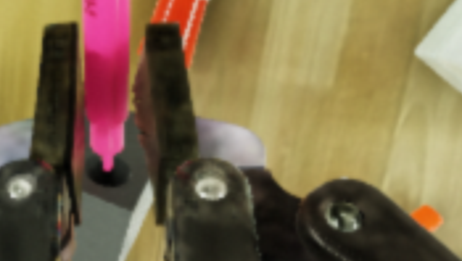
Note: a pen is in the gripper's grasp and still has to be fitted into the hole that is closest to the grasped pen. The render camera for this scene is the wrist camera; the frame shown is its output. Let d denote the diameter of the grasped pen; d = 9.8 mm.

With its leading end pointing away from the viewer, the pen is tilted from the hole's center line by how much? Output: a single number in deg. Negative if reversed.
8

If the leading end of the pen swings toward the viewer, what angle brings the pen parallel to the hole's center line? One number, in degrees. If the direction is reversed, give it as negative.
8
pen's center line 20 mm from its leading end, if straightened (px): (122, 106)

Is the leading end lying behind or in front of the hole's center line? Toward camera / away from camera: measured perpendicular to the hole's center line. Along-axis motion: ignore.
in front

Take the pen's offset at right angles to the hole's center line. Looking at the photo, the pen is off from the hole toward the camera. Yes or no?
Yes
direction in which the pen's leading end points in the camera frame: [0.04, 0.72, 0.69]
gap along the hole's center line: 2.3 mm
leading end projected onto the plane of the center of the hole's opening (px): (106, 175)
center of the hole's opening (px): (107, 169)
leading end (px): (107, 169)

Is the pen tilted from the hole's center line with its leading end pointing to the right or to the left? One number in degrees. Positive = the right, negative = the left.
9

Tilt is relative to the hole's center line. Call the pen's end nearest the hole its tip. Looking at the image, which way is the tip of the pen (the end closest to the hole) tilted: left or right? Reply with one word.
right
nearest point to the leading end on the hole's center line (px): (109, 163)
